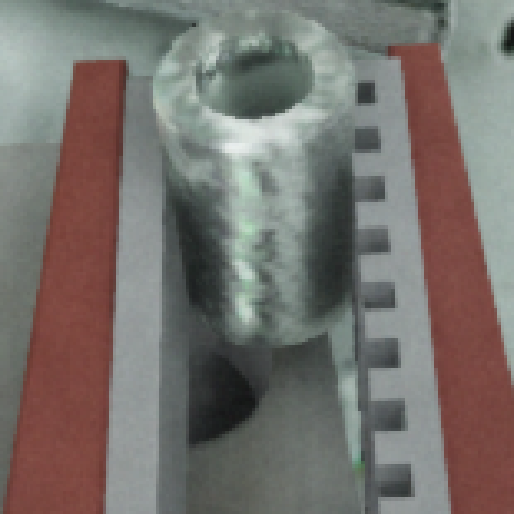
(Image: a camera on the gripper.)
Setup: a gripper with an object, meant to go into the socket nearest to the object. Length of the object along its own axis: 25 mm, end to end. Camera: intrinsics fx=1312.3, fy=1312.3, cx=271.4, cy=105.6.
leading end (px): (270, 284)
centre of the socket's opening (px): (167, 358)
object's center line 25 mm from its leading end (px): (253, 77)
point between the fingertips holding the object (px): (262, 137)
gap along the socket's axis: 13 mm
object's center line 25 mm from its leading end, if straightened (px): (296, 99)
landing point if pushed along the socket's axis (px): (261, 353)

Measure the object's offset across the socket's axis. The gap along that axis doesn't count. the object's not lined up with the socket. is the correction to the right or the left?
to the left

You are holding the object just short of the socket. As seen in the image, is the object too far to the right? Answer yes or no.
Yes

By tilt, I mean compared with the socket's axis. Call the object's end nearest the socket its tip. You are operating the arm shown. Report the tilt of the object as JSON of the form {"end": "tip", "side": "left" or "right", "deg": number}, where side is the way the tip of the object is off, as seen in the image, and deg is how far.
{"end": "tip", "side": "right", "deg": 7}

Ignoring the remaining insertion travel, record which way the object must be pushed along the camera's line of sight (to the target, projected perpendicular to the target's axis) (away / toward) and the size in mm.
Toward, 1 mm

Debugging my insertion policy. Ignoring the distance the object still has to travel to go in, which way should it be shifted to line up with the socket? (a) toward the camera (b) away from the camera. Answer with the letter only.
a

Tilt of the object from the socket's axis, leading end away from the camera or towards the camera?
towards

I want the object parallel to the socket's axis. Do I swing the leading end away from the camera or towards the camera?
away
